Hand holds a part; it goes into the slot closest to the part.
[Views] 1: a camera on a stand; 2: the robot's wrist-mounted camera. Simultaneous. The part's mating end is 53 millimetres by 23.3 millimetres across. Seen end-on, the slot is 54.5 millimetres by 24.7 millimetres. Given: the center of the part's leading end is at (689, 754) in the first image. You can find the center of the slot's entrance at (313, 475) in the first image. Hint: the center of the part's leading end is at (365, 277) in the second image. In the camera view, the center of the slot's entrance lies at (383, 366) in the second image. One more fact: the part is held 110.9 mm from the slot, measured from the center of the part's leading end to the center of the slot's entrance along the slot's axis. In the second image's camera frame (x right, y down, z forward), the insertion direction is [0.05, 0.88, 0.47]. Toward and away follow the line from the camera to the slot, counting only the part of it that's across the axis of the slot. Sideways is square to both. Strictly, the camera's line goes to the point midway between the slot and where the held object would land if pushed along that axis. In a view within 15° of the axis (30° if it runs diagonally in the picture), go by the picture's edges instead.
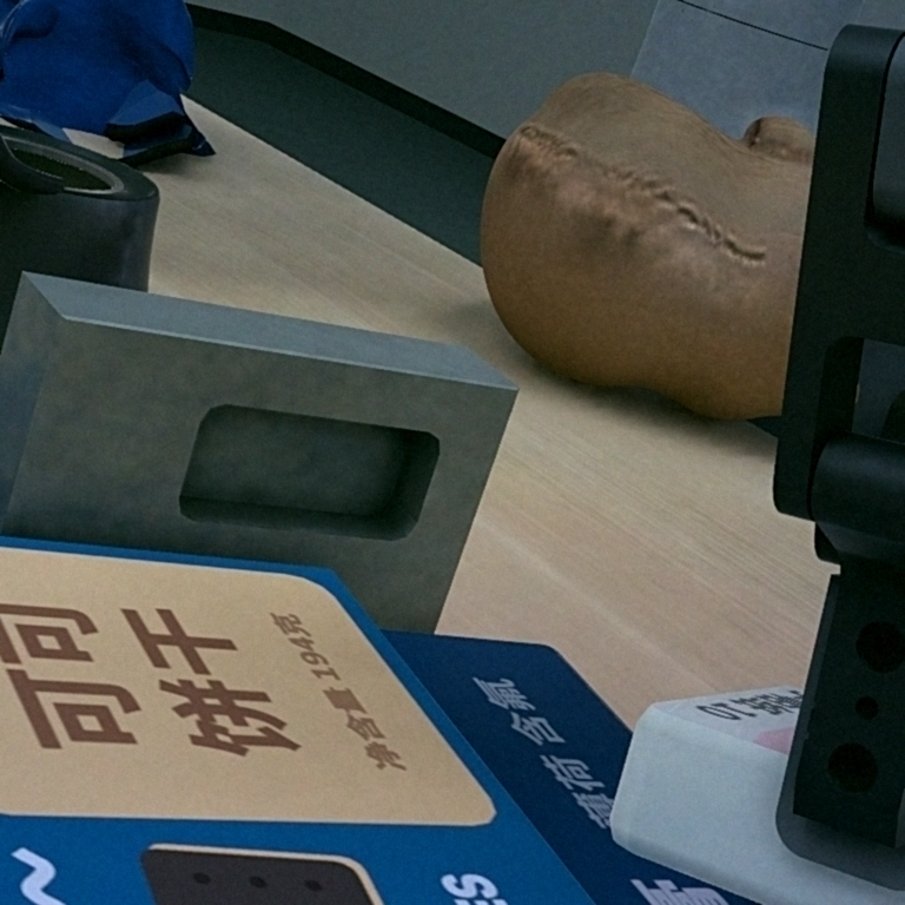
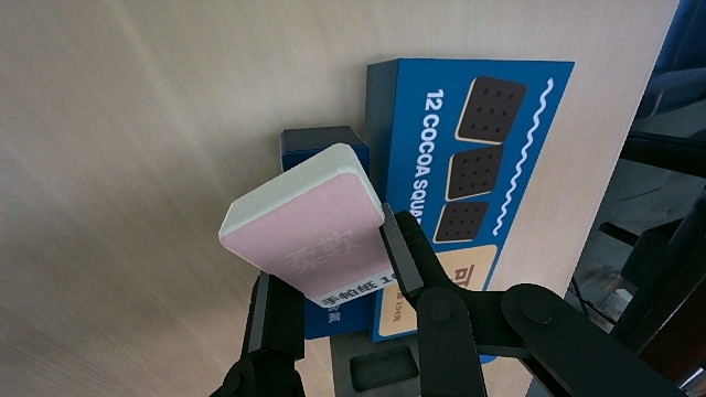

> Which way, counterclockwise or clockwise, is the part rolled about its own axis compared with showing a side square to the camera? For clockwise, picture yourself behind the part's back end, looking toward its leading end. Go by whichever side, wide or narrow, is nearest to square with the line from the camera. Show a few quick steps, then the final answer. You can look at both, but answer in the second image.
Across its leading end, its midline runs from (326, 292) to (406, 260)
Square to the camera, that would run from (331, 309) to (396, 247)
So it's rolled about 25° clockwise
Answer: Clockwise
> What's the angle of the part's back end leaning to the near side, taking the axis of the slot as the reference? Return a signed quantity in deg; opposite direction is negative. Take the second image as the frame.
15
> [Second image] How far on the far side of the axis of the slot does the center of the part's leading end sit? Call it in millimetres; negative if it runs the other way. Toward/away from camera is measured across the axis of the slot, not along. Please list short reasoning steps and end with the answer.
The second image: leading end at (365, 277), slot at (383, 366)
The first image: leading end at (689, 754), slot at (313, 475)
Let g be the gap along the axis, d the offset away from the second image's camera, and s the offset to the right in the second image
s ≈ -11.4 mm
In the second image it looks 39.0 mm out along the axis: 0.42 g + 0.9 d + 0.05 s = 39.0
In the first image it looks 71.4 mm out along the axis: 0.58 g + 0.24 d - 0.78 s = 71.4
Solving: g = 111.0 mm, d = -7.8 mm
Answer: -7.8
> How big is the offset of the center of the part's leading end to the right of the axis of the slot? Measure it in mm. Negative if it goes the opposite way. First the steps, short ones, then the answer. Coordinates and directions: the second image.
Leading end at (365, 277), slot at (383, 366)
Gap along the axis ≈ 110.9 mm
Pushed straight in, it lands at (369, 377)
Its miss has a component of 14.2 px left
Scale that way ≈ 1.25 px/mm
Offset = 14.2 / 1.25 = 11.4 mm
Answer: -11.4
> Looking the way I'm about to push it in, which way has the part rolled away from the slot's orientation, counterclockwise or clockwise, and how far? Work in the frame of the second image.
Clockwise, 5°.
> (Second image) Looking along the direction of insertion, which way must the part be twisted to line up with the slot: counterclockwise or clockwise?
counterclockwise
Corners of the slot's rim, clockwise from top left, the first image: (206, 401), (446, 434), (410, 542), (171, 519)
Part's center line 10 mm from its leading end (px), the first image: (746, 778)
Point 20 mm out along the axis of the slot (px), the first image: (356, 519)
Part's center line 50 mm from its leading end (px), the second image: (319, 222)
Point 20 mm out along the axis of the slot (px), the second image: (383, 353)
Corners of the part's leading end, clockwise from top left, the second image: (325, 276), (400, 246), (413, 277), (327, 310)
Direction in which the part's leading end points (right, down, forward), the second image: [0.42, 0.68, 0.60]
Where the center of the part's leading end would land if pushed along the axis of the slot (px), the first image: (377, 460)
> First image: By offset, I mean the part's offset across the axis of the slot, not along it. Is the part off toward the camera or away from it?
away
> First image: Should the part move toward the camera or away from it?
toward
